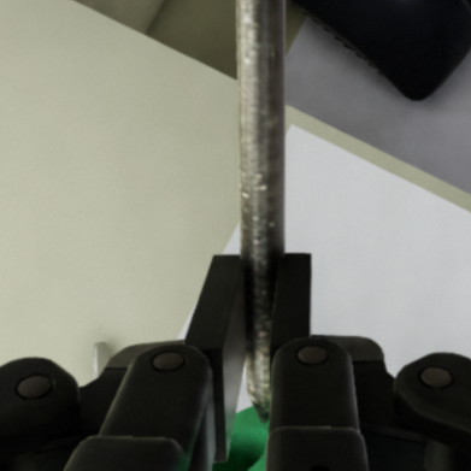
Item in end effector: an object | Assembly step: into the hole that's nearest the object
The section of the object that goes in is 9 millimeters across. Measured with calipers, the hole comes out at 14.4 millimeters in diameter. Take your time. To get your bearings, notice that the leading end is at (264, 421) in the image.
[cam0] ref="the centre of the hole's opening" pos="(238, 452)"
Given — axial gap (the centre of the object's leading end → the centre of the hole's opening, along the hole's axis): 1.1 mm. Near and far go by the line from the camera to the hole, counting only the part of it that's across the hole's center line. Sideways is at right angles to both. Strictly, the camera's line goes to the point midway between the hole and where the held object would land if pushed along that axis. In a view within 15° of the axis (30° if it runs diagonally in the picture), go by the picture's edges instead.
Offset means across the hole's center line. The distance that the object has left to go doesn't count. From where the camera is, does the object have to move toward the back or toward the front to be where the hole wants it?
front
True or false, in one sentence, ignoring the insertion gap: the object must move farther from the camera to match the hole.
False, it must not move farther from the camera.
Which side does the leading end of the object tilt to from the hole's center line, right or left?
left
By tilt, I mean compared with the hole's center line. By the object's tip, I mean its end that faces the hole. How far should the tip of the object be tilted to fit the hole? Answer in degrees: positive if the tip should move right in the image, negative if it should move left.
+24°
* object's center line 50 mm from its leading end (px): (262, 207)
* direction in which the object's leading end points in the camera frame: [-0.02, 0.97, 0.22]
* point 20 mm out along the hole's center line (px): (194, 378)
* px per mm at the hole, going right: 5.0
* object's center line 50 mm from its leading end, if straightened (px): (154, 230)
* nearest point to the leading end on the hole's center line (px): (236, 448)
